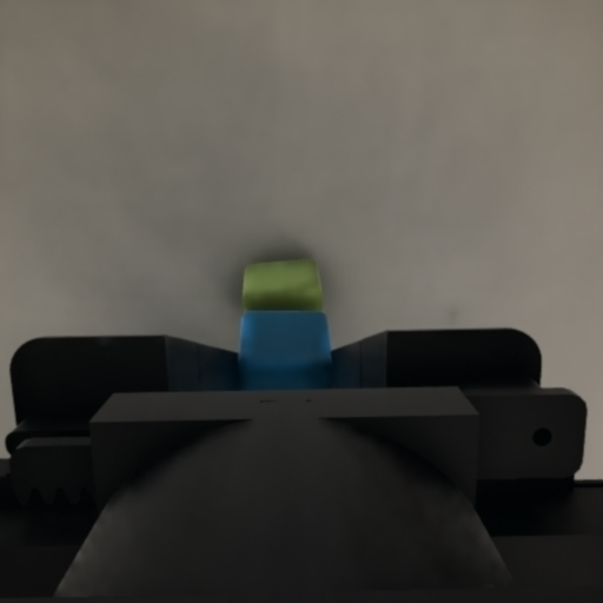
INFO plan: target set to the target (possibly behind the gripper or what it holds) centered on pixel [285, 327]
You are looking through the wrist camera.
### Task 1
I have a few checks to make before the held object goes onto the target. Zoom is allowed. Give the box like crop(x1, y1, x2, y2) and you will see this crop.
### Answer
crop(180, 240, 360, 420)
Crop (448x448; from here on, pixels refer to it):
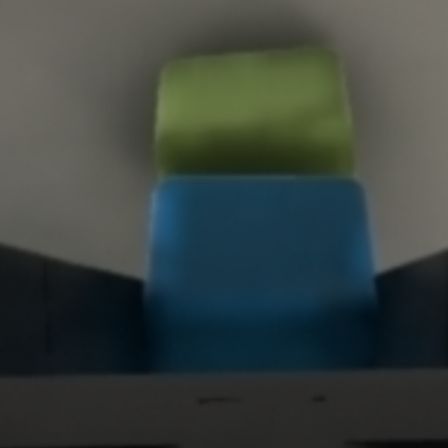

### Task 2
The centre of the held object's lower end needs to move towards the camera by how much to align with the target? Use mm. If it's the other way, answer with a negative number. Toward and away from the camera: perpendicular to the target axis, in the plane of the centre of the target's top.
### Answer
-2

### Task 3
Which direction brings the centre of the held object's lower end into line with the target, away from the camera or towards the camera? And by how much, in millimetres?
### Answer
2 mm away

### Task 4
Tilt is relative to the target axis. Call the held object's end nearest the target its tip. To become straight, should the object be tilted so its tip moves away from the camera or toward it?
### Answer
It should be tilted so its tip moves away from the camera.

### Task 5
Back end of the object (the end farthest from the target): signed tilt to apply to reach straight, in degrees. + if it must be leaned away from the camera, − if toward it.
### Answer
-5°

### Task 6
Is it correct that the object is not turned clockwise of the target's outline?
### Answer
No

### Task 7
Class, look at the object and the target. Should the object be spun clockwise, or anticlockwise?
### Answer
anticlockwise

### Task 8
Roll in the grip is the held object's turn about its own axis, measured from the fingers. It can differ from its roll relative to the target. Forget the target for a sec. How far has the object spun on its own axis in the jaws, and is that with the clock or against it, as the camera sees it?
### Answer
2 degrees with the clock

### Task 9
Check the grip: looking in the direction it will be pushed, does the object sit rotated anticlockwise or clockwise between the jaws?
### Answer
It sits rotated clockwise between the jaws.

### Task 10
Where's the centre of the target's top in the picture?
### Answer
[261, 215]

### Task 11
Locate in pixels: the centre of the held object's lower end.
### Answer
[259, 249]

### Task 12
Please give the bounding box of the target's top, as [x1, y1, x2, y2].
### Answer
[156, 127, 359, 299]

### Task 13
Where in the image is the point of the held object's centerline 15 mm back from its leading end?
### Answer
[260, 326]

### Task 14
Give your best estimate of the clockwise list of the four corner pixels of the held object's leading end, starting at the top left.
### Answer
[156, 168], [364, 169], [354, 324], [161, 324]

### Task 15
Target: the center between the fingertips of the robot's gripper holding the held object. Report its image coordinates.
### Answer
[279, 315]

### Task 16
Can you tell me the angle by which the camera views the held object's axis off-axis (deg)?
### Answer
38

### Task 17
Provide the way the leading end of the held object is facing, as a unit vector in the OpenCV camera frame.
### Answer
[-0.03, -0.56, 0.83]

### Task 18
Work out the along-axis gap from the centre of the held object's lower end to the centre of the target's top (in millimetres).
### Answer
11

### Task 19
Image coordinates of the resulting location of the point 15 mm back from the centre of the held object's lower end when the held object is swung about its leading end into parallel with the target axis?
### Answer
[262, 317]

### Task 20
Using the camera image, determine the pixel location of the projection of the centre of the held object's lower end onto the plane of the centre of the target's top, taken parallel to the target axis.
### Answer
[257, 205]

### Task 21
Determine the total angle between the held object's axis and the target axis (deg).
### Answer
5
